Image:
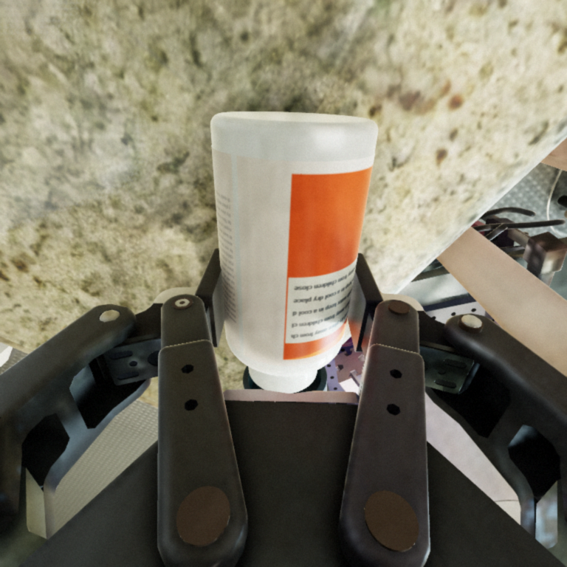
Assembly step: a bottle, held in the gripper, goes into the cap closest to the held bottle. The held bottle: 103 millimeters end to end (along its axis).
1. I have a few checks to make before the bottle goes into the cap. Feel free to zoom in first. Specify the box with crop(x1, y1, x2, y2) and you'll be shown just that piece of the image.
crop(60, 80, 410, 430)
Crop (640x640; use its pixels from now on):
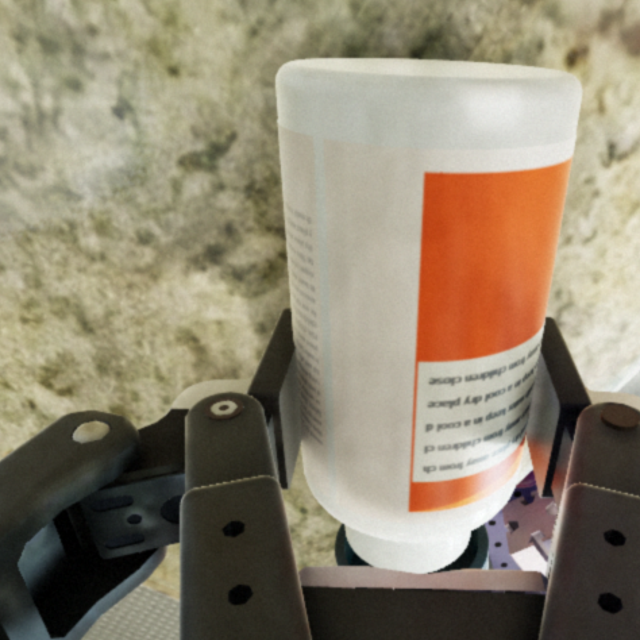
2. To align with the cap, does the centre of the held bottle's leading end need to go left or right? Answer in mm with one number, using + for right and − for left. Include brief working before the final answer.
Leading end at [408, 524], cap at [411, 538]
Gap along the axis ≈ 6.0 mm
Pushed straight in, it lands at [409, 541]
Its miss has a component of 2.1 px left
Scale that way ≈ 3.87 px/mm
Offset = 2.1 / 3.87 = 0.5 mm
Final answer: 0.5
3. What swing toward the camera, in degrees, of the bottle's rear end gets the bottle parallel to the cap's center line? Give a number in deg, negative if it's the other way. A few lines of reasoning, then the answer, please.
Leading end at [408, 524]
50 mm back along its center line: [416, 349]
If it were straight, that would be at [395, 350]
The difference has a component of 0.2 px away from the camera
At about 2.3 px/mm, that's 0.2 / 2.3 = 0.1 mm
Its rear end leans asin(0.1 / 50) = 0° that way
Final answer: 0
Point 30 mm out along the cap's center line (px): [404, 446]
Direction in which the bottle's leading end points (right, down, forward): [-0.04, 0.86, 0.51]
